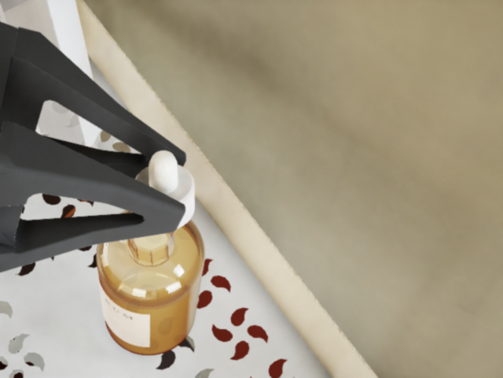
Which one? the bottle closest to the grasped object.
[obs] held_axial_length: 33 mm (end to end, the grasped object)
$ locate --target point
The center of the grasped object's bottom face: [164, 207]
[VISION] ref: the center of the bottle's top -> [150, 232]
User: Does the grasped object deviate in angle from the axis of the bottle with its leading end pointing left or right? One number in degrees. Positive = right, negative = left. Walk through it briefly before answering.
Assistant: Leading end at [164, 207]
30 mm back along its center line: [159, 157]
If it were straight, that would be at [162, 169]
The difference has a component of 2.8 px left
At about 2.67 px/mm, that's 2.8 / 2.67 = 1.0 mm
Its back end leans asin(1.0 / 30) = 2° that way, so its leading end points right
Answer: +2
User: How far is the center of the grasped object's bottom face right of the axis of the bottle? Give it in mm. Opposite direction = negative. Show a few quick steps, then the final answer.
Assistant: Leading end at [164, 207], bottle at [150, 232]
Gap along the axis ≈ 22.4 mm
Pushed straight on, it lands at [165, 232]
Its miss has a component of 15.2 px right
Scale that way ≈ 2.37 px/mm
Offset = 15.2 / 2.37 = 6.4 mm
Answer: +6.4
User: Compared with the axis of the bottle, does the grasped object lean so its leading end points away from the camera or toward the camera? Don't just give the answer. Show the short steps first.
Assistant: If it were straight, the grasped object would be seen about 28° from end-on
It's seen about 40° from end-on
Its back end leans 40 - 28 = 12° away from the camera, so its leading end points toward the camera
Answer: Toward
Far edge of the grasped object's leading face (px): [163, 185]
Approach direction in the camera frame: [-0.06, 0.49, 0.87]
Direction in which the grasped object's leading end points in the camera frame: [0.00, 0.65, 0.76]
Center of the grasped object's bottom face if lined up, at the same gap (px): [148, 207]
